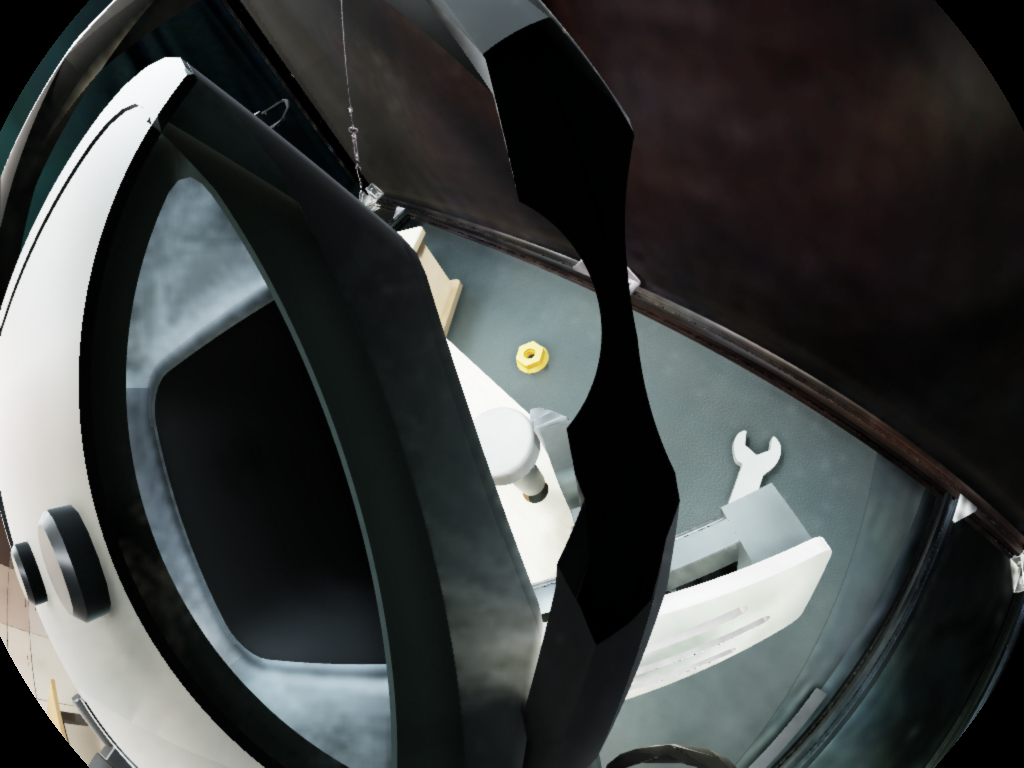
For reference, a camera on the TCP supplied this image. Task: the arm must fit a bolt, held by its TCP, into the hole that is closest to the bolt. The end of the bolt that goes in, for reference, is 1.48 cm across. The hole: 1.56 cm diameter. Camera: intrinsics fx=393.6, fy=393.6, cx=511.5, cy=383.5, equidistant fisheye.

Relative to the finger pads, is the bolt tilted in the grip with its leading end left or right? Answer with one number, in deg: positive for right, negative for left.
2

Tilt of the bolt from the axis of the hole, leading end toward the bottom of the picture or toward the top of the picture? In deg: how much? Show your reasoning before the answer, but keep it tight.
Leading end at (532, 483)
50 mm back along its center line: (499, 445)
If it were straight, that would be at (498, 453)
The difference has a component of 8.9 px toward the top of the picture
At about 2.17 px/mm, that's 8.9 / 2.17 = 4.1 mm
Its back end leans asin(4.1 / 50) = 5° that way, so its leading end points toward the bottom of the picture
Final answer: 5° down

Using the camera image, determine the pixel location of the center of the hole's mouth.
(535, 490)

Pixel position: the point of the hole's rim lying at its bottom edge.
(535, 503)

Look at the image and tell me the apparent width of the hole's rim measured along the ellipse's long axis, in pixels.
27

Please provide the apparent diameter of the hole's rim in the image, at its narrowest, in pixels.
25

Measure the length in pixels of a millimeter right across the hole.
1.7

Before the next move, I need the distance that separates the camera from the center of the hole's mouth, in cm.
22.9 cm

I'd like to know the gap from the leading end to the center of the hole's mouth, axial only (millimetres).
15.4

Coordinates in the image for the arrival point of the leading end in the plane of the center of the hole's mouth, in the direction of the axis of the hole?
(539, 489)

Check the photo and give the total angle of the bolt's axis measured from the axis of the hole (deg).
5
